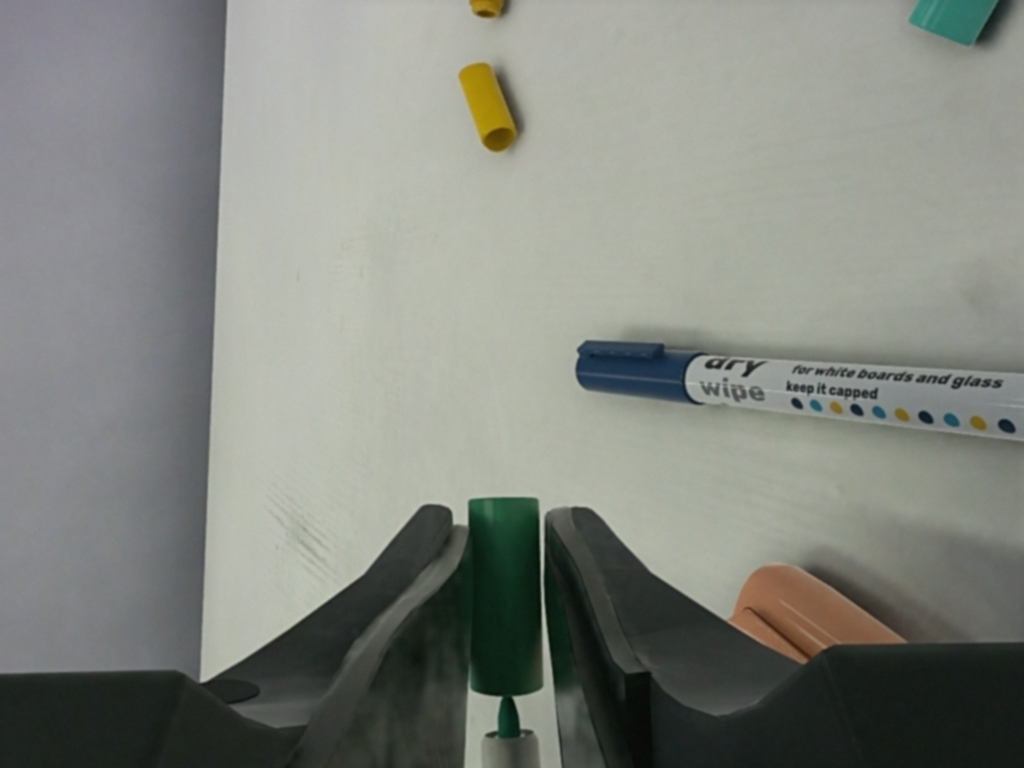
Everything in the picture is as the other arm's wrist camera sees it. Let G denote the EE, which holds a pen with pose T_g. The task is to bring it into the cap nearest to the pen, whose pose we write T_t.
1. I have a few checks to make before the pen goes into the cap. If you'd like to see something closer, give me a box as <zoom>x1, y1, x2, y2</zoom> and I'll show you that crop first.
<zoom>460, 658, 570, 768</zoom>
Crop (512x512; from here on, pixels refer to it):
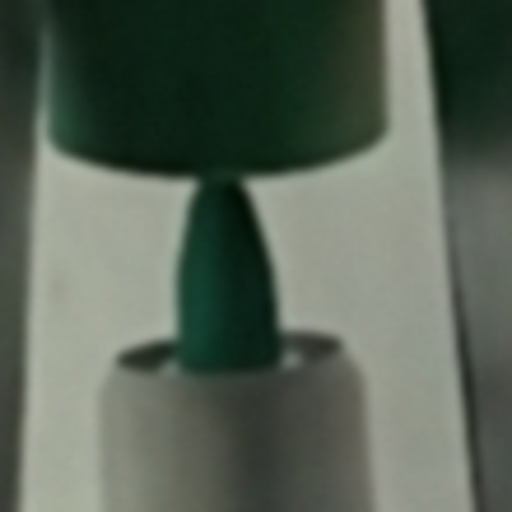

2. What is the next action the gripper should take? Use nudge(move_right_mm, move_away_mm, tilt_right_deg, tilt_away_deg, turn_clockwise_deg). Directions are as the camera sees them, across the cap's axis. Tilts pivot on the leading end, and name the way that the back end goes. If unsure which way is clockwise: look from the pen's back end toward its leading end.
nudge(0.0, -0.2, -3, 2, 0)

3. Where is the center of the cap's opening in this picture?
(218, 148)

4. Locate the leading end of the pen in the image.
(218, 167)

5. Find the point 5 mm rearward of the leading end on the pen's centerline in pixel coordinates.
(227, 319)

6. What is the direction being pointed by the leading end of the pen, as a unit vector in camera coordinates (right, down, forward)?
[-0.06, -0.98, 0.20]

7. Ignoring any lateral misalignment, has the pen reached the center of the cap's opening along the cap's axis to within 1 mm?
Yes

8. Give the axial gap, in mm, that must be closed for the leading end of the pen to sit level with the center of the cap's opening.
0.7 mm

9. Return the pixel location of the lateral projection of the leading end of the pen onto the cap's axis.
(218, 168)

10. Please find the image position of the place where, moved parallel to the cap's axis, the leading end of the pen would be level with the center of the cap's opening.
(218, 147)

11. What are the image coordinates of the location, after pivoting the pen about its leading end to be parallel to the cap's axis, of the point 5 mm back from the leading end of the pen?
(221, 318)
